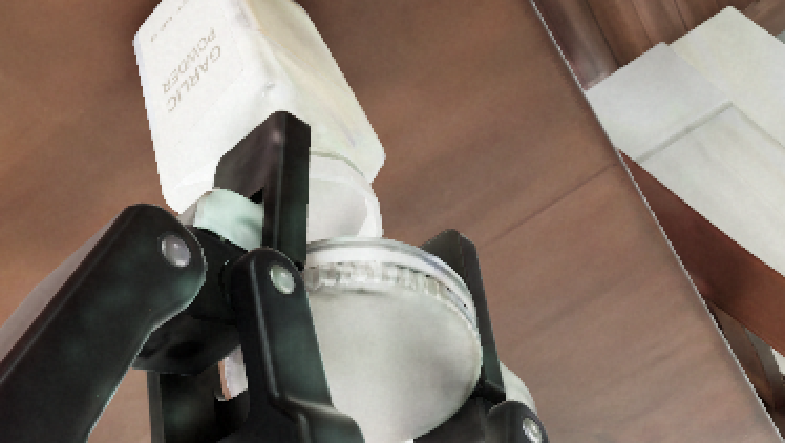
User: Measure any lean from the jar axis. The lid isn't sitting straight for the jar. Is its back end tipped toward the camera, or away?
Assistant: Toward

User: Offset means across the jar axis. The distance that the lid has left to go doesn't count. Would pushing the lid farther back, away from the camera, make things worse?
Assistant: No

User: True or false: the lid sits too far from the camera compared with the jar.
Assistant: False

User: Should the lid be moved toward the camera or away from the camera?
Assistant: away from the camera

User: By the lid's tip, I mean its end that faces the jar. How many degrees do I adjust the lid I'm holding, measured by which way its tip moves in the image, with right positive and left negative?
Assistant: -11°

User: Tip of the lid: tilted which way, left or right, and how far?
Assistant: 11° to the right
